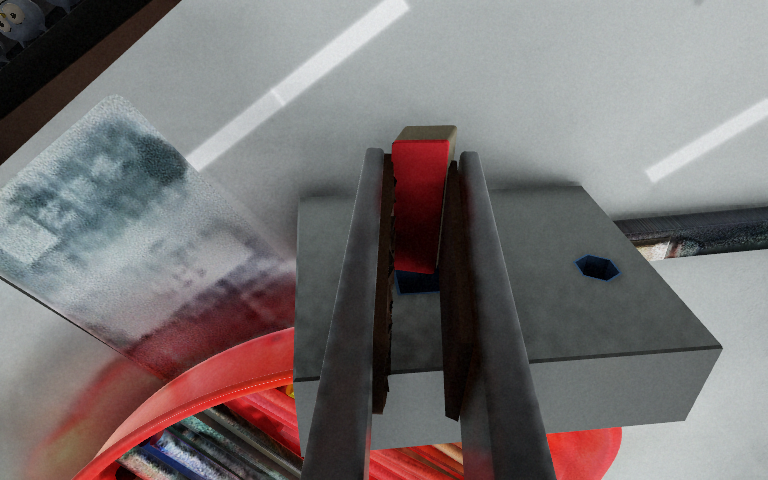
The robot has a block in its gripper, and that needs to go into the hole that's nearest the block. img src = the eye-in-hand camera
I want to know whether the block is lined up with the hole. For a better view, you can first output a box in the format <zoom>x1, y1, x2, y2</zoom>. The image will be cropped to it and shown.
<zoom>250, 40, 570, 360</zoom>
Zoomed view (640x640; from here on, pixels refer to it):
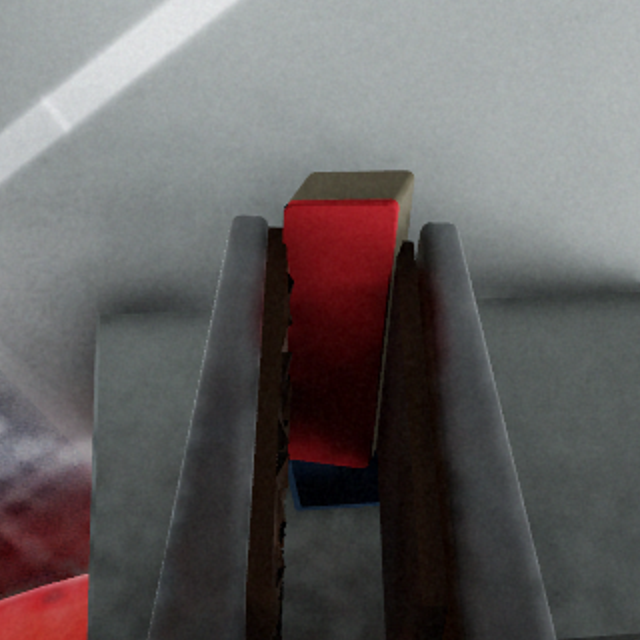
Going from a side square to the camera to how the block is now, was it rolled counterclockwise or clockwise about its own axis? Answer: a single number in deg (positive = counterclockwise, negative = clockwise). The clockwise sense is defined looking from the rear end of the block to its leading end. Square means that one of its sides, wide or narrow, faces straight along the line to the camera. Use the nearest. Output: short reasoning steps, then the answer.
Across its leading end, its midline runs from [288, 436] to [376, 453]
Square to the camera, that would run from [286, 442] to [377, 447]
So it's rolled about 13° clockwise
Answer: -13
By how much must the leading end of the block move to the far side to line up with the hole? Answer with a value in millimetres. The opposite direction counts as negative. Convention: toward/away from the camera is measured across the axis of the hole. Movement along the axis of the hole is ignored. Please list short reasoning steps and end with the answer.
Leading end at [331, 444], hole at [346, 475]
Gap along the axis ≈ 8.7 mm
Pushed straight in, it lands at [328, 499]
Its miss has a component of 25.5 px to the near side
Scale that way ≈ 4.91 px/mm
Offset = 25.5 / 4.91 = 5.2 mm
Answer: 5.2
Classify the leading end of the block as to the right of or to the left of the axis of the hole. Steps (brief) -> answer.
Leading end at [331, 444], hole at [346, 475]
Gap along the axis ≈ 8.7 mm
Pushed straight in, it lands at [328, 499]
Its miss has a component of 16.5 px left
Scale that way ≈ 7.83 px/mm
Offset = 16.5 / 7.83 = 2.1 mm
Answer: Left
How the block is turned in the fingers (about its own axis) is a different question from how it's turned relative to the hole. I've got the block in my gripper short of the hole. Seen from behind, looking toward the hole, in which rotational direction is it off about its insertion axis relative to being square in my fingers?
Clockwise
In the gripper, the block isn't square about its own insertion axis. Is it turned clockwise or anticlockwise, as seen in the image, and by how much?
clockwise, 16°
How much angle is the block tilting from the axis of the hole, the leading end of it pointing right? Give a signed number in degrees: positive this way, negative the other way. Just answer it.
0
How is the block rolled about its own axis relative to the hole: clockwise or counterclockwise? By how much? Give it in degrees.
Clockwise, 24 deg
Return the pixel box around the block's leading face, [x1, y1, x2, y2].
[277, 415, 384, 476]
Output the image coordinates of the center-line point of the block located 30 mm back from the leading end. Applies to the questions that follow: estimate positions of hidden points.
[345, 215]
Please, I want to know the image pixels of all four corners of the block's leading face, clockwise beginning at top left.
[298, 415], [384, 432], [367, 476], [277, 458]
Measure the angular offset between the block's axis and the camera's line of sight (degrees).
54 deg
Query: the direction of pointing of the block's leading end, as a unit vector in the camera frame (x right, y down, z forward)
[-0.01, 0.83, 0.56]
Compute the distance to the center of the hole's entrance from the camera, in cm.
13.9 cm
